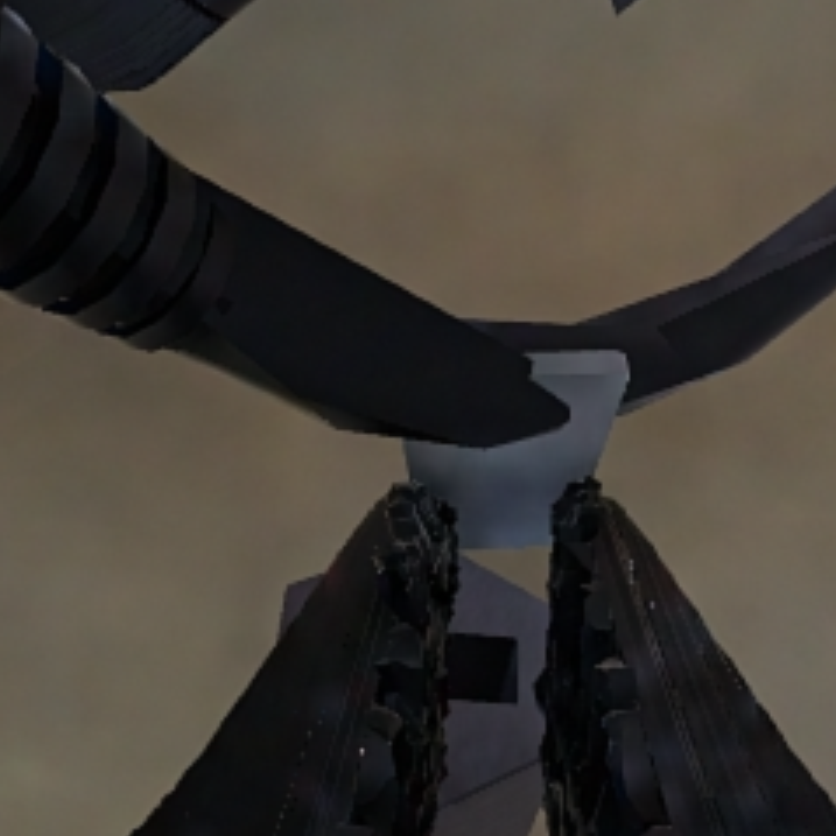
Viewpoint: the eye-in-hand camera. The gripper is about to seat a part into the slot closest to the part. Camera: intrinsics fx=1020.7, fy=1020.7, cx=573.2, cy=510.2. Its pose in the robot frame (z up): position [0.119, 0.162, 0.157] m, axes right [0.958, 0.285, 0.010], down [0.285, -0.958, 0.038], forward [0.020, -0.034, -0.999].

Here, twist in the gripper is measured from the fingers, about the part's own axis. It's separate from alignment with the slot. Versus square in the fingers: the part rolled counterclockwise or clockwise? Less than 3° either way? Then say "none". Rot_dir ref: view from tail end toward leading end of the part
Counterclockwise
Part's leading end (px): (496, 541)
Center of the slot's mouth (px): (422, 663)

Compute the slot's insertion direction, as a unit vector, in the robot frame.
[0.00, -0.70, -0.71]
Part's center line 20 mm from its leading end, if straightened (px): (542, 352)
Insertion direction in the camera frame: [-0.21, 0.64, 0.74]
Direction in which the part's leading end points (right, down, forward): [-0.10, 0.32, 0.94]

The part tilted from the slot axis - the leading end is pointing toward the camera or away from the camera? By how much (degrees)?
23° away

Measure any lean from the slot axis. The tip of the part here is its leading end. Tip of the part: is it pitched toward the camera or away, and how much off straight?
Away, 23°

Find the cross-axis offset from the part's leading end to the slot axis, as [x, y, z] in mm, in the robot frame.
[-4.0, -0.9, 0.9]

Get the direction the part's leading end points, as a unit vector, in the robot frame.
[0.01, -0.37, -0.93]
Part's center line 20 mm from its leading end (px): (506, 446)

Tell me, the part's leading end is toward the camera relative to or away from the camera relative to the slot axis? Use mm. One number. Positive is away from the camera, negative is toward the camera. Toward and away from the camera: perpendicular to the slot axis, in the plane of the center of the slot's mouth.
1

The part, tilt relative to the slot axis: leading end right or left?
Right

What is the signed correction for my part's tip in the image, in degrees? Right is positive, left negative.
-3°

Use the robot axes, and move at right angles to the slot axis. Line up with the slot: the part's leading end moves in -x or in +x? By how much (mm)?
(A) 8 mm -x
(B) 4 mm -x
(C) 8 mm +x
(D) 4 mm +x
B
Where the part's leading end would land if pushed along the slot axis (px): (466, 664)

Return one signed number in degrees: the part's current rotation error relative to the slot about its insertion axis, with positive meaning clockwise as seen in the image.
-6

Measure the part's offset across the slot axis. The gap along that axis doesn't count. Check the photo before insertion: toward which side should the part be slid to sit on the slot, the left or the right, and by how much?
The left, 4 mm

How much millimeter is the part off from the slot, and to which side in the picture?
4 mm to the right
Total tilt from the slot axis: 23°
